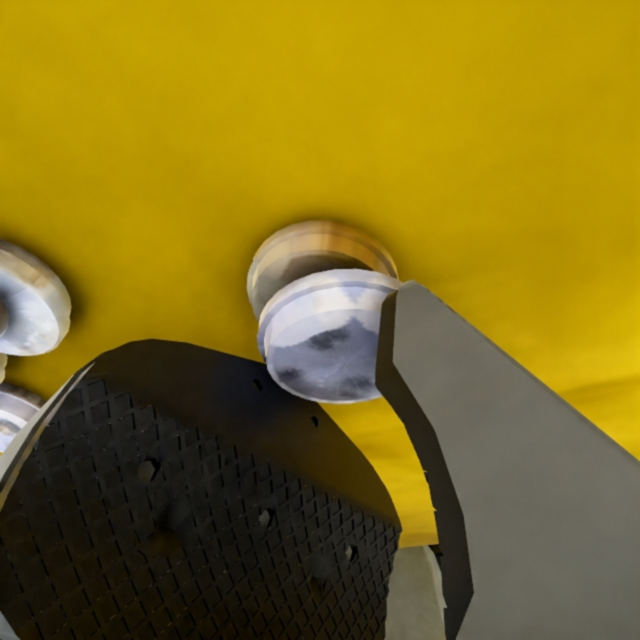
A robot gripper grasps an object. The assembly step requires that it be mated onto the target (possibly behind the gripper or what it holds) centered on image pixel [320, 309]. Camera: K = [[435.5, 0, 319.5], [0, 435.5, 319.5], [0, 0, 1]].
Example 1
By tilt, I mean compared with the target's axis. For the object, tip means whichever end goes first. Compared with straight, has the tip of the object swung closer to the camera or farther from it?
closer
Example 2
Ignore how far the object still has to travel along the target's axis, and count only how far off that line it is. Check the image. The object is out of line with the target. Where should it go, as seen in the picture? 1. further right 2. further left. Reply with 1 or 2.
2
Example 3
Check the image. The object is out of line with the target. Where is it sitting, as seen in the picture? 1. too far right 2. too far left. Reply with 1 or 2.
1
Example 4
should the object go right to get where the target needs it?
no
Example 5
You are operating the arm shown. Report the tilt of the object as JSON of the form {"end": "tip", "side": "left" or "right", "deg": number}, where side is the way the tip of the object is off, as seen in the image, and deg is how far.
{"end": "tip", "side": "left", "deg": 6}
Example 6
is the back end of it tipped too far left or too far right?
right
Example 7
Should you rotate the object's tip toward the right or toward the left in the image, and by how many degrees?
Toward the right, 6°
